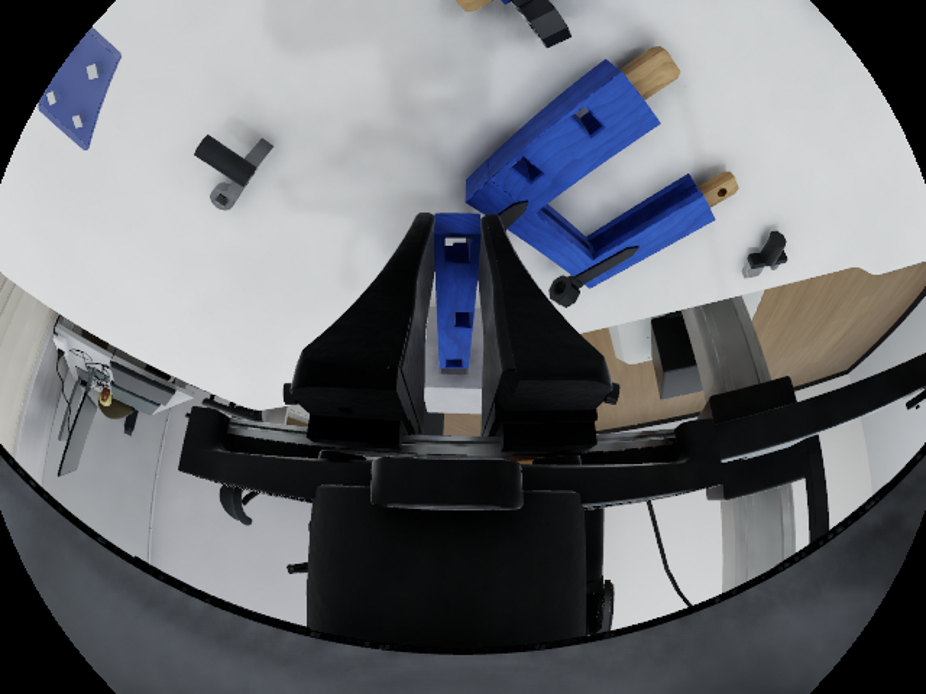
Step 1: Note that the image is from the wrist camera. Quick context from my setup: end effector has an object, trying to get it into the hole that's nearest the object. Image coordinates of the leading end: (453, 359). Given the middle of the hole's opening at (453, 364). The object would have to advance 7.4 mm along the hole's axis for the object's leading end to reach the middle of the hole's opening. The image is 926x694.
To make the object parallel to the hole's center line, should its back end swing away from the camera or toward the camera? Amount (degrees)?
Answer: toward, 5 deg
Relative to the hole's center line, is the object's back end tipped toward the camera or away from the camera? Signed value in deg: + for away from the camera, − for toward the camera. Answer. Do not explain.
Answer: 5
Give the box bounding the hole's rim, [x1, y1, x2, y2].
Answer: [438, 353, 468, 375]
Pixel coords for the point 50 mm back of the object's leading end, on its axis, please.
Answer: (455, 301)
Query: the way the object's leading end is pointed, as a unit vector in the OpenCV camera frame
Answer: [-0.04, 0.53, 0.85]
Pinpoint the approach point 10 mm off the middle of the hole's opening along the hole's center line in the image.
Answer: (453, 356)
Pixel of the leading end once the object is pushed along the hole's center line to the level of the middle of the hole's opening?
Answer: (453, 364)
